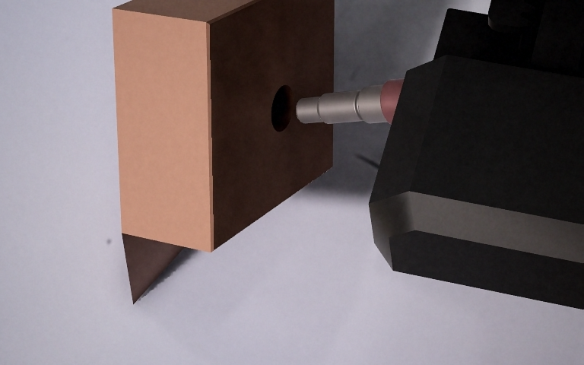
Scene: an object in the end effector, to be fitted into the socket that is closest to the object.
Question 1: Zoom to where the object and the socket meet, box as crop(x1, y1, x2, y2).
crop(250, 30, 430, 210)
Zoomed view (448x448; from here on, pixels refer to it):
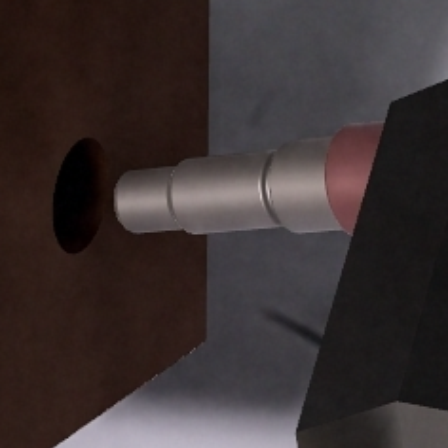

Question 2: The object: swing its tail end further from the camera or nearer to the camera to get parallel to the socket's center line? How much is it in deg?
10° further

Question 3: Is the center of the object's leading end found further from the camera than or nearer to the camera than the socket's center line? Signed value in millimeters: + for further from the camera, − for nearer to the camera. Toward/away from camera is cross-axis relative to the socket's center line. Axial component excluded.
2.5

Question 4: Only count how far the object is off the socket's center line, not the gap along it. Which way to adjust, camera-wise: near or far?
Near.

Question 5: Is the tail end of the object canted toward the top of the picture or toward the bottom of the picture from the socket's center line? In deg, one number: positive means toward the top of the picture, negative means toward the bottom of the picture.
12

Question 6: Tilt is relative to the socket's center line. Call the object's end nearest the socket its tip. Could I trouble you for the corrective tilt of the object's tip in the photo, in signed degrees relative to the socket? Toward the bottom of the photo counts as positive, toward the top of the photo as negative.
-12°
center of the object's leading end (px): x=128, y=202
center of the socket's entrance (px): x=80, y=195
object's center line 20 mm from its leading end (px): x=262, y=189
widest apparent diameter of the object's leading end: 63 px
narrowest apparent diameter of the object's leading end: 37 px
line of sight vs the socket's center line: 63°
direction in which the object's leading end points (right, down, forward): [-0.81, 0.05, 0.59]
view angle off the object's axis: 55°
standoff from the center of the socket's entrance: 5.4 mm
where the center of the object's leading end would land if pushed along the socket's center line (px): x=90, y=195
